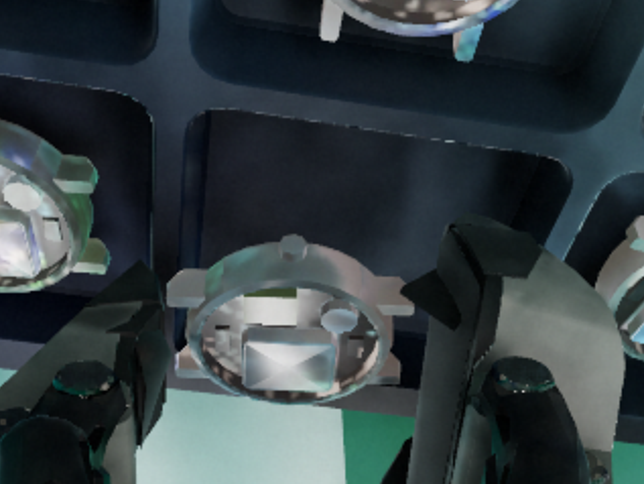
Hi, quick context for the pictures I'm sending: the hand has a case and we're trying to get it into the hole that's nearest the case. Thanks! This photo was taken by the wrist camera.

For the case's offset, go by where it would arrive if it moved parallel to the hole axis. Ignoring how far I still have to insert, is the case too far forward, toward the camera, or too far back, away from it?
It's too far back.

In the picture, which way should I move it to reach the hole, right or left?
right

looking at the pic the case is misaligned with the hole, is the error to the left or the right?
to the left

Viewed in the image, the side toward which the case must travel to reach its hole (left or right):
Right
